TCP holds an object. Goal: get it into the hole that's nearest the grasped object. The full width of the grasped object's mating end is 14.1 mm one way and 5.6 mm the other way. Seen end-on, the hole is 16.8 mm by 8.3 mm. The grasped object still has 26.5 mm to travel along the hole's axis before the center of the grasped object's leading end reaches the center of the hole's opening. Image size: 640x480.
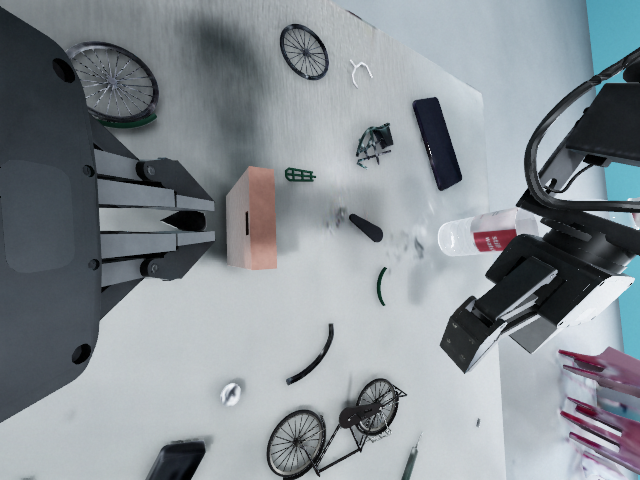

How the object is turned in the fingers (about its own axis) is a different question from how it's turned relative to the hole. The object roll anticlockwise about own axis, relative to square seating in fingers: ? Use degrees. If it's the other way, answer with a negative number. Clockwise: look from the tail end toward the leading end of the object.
15
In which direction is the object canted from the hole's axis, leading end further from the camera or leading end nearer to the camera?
Nearer
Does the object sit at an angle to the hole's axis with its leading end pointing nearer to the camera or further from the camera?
Nearer
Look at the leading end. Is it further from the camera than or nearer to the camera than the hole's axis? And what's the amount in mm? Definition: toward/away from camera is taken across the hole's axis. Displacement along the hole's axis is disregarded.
Hard to tell from this view: probably between 7.0 mm nearer and 6.0 mm further. A closer look or another angle would help.
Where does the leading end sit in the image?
[206, 221]
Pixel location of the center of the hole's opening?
[247, 223]
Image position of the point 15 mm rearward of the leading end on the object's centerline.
[180, 221]
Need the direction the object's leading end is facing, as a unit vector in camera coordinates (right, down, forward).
[0.96, 0.01, 0.27]
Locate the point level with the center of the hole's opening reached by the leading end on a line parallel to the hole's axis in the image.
[248, 222]
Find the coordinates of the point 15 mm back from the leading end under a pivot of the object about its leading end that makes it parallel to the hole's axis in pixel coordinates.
[179, 221]
